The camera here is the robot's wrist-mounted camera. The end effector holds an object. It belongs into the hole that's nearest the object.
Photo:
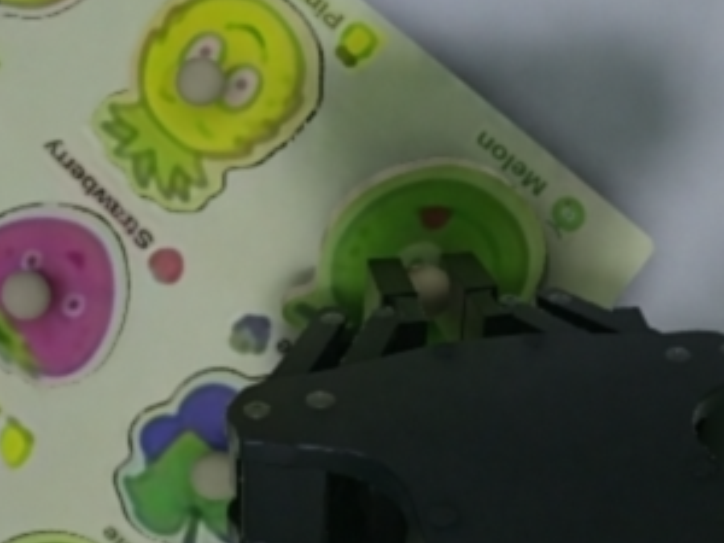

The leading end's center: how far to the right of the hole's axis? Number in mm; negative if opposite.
-4
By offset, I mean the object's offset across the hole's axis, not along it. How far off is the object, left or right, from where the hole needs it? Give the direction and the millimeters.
4 mm left
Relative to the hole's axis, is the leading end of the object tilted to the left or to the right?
left
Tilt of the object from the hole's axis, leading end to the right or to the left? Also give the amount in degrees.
left, 9.1 degrees
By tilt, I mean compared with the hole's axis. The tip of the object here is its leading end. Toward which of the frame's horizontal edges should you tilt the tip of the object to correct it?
Toward the bottom edge
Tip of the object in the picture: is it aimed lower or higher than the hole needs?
higher
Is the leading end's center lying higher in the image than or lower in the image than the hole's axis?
higher
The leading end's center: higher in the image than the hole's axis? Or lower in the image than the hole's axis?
higher
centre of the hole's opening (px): [426, 283]
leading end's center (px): [412, 280]
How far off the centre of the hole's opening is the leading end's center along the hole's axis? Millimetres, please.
Can't tell exactly from nearly end-on: about 13 to 36 mm. A side view would help.
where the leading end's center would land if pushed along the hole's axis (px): [409, 277]
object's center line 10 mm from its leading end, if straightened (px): [414, 282]
